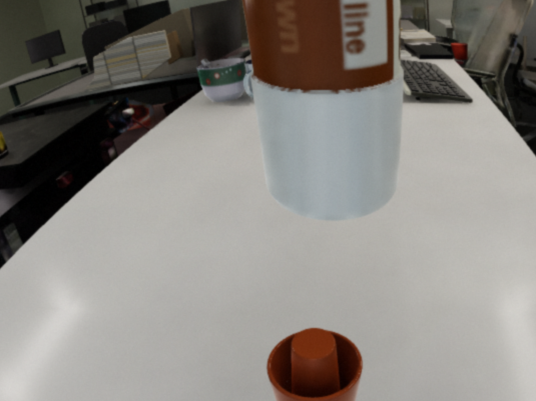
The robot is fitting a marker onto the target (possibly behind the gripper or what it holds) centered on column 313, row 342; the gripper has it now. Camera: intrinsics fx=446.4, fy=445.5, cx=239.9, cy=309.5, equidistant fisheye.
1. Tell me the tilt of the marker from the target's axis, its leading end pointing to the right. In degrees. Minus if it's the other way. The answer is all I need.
-1

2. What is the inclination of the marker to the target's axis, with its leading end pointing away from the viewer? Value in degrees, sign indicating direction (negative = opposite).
8

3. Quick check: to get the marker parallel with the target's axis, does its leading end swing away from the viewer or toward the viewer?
Toward

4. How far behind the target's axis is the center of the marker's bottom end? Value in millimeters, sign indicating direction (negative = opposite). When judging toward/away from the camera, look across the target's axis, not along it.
-3.2

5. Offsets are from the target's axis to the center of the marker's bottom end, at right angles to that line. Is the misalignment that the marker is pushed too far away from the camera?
No

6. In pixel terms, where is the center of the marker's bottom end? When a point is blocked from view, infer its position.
(332, 183)

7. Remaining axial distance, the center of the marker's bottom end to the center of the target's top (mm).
33.3 mm

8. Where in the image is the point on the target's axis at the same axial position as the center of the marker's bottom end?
(301, 176)

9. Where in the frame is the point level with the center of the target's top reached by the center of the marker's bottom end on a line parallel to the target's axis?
(336, 354)

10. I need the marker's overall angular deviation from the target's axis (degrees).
8
